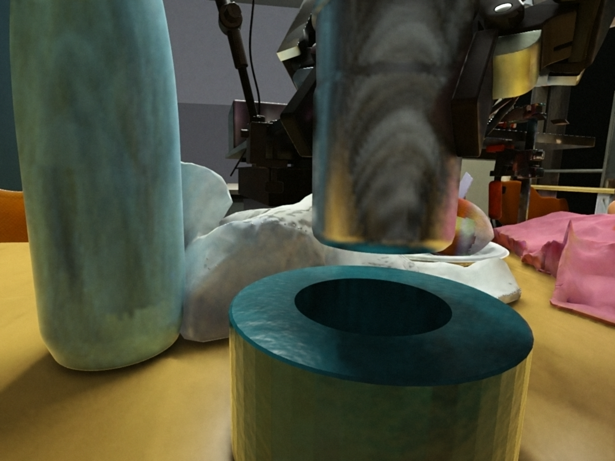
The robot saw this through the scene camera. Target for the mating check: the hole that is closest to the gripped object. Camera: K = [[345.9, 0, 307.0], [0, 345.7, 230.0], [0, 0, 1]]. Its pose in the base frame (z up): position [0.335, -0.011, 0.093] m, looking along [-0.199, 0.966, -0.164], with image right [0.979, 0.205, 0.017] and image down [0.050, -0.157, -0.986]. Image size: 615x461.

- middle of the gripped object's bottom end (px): (379, 244)
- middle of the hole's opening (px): (370, 301)
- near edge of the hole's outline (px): (367, 335)
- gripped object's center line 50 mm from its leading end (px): (386, 112)
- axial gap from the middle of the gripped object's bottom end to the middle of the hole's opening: 18.1 mm
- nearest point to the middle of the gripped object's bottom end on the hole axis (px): (372, 252)
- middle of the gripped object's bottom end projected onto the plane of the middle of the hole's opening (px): (377, 289)
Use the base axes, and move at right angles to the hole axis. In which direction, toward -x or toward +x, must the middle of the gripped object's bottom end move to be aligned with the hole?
-x
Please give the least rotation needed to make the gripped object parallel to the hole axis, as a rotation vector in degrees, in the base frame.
[3, 0, 0]
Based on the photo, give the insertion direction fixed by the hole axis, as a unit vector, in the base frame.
[0.00, 0.00, -1.00]
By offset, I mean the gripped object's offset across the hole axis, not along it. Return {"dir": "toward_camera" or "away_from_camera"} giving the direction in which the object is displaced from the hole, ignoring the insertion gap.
{"dir": "away_from_camera"}
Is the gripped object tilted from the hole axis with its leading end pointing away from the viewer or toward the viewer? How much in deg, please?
toward, 3°
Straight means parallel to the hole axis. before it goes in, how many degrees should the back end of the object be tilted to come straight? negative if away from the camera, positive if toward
+3°
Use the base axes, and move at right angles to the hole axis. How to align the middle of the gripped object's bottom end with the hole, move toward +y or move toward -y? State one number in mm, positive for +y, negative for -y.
-13.8
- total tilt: 3°
